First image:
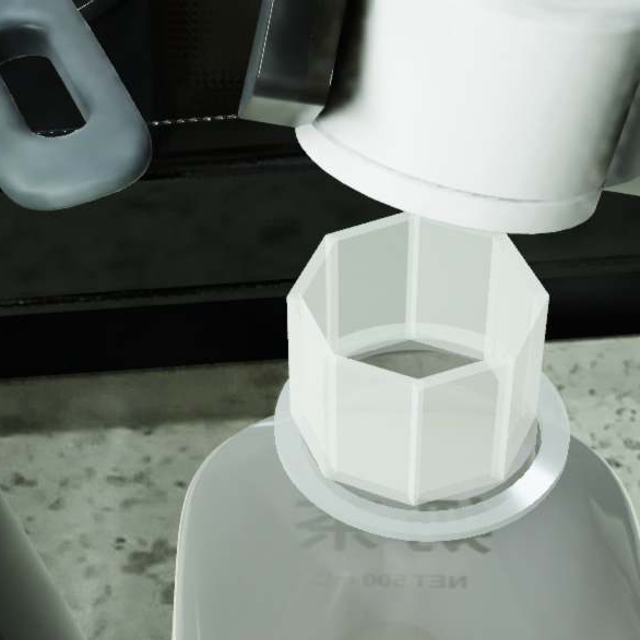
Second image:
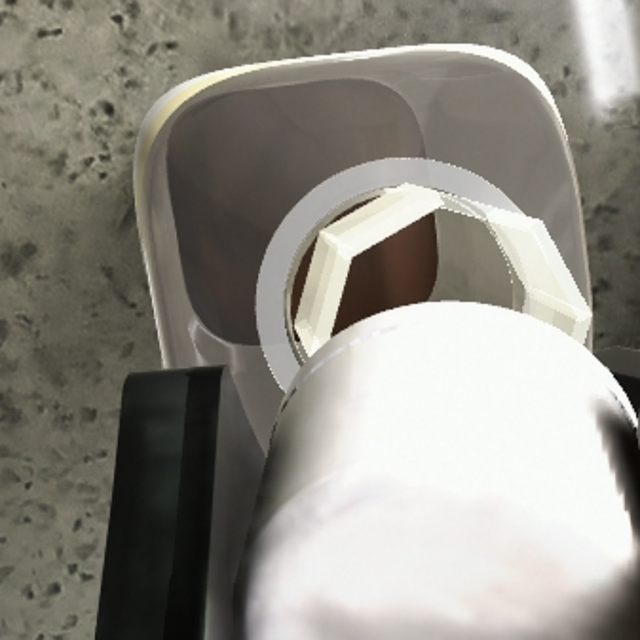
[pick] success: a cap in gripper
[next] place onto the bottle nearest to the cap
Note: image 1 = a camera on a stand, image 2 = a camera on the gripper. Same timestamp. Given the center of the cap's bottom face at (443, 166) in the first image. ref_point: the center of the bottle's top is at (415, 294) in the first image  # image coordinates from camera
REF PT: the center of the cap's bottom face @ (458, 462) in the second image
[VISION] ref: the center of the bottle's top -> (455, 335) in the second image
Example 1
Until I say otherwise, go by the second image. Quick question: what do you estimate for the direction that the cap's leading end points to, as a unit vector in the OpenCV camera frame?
[0.02, -0.44, 0.90]
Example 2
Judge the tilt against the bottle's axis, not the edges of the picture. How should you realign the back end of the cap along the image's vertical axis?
Tilt it up
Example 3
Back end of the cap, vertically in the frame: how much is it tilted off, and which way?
19°, down
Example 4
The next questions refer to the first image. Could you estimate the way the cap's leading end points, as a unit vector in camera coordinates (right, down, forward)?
[-0.14, 0.84, 0.53]
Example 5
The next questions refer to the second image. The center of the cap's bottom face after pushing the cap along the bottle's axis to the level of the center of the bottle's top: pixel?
(436, 435)
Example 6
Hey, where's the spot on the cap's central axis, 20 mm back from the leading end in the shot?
(450, 619)
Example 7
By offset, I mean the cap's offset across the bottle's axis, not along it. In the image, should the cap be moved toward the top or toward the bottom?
Top
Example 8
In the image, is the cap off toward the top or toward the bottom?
Bottom
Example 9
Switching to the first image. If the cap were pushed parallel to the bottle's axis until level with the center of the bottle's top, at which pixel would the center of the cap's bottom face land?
(440, 235)
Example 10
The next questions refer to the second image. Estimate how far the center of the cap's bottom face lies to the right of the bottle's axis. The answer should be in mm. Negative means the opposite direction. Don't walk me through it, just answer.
-2
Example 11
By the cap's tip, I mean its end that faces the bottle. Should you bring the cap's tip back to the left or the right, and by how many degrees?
The left, 13°
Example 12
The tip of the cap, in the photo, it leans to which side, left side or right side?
right
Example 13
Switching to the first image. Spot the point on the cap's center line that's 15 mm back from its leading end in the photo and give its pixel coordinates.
(485, 30)
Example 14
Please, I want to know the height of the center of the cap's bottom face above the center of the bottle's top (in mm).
10 mm
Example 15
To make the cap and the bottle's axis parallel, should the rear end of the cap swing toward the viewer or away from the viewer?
Toward
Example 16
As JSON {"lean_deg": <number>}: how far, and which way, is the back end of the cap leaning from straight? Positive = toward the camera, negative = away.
{"lean_deg": -18}
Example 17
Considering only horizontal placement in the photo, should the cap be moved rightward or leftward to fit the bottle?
It should be moved leftward.
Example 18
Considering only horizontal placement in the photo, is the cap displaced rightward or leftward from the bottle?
It's displaced rightward.
